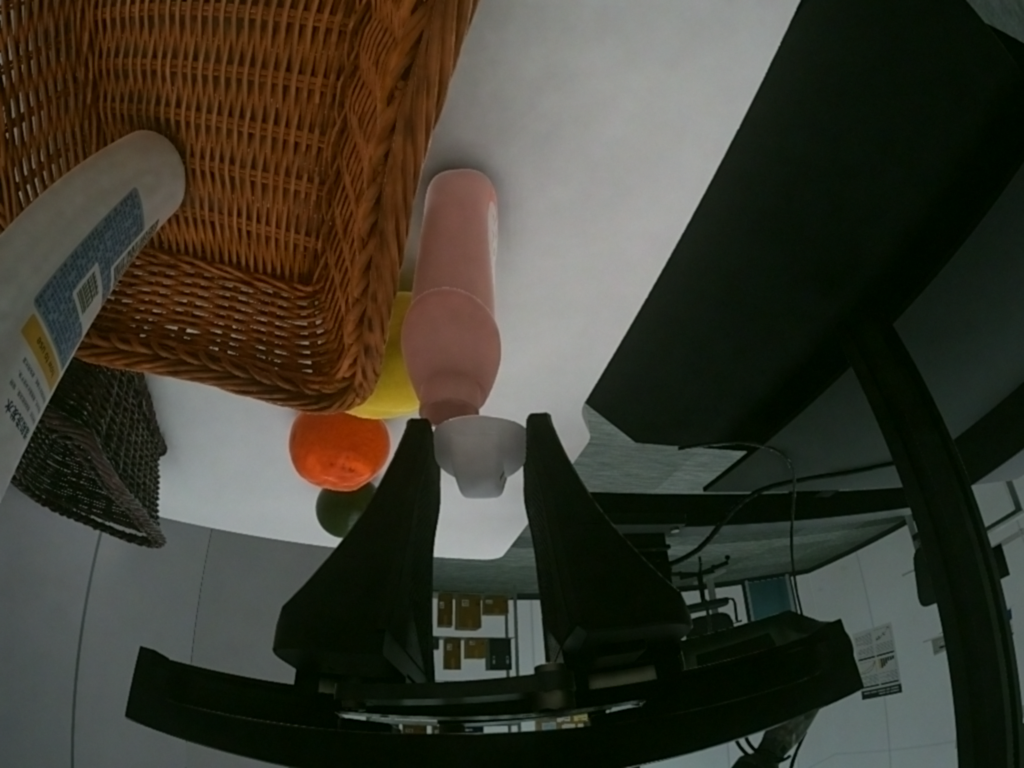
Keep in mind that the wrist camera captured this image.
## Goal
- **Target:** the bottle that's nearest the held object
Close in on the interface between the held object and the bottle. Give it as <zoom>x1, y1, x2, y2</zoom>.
<zoom>370, 350, 610, 590</zoom>
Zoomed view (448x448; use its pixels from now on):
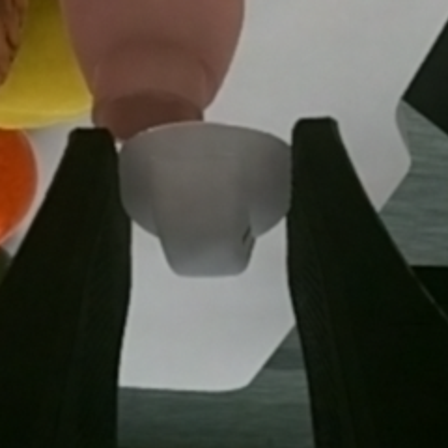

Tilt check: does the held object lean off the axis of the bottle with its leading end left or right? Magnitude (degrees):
0°

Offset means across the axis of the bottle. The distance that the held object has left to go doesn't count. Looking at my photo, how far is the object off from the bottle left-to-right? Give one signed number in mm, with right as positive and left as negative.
+9.8 mm

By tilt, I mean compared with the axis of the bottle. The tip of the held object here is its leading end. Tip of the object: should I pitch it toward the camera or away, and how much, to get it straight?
Away, 8°

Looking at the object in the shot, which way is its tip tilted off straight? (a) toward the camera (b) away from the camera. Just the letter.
a

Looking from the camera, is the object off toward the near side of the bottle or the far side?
Near side

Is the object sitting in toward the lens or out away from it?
in

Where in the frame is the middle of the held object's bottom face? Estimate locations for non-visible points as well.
[206, 155]

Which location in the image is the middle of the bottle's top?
[147, 120]

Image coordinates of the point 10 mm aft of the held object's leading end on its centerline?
[206, 215]

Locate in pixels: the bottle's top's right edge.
[205, 122]

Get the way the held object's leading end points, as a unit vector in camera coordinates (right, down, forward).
[-0.02, -0.88, 0.47]

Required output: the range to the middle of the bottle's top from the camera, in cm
14.4 cm

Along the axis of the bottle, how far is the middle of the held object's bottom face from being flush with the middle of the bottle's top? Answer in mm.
8.1 mm
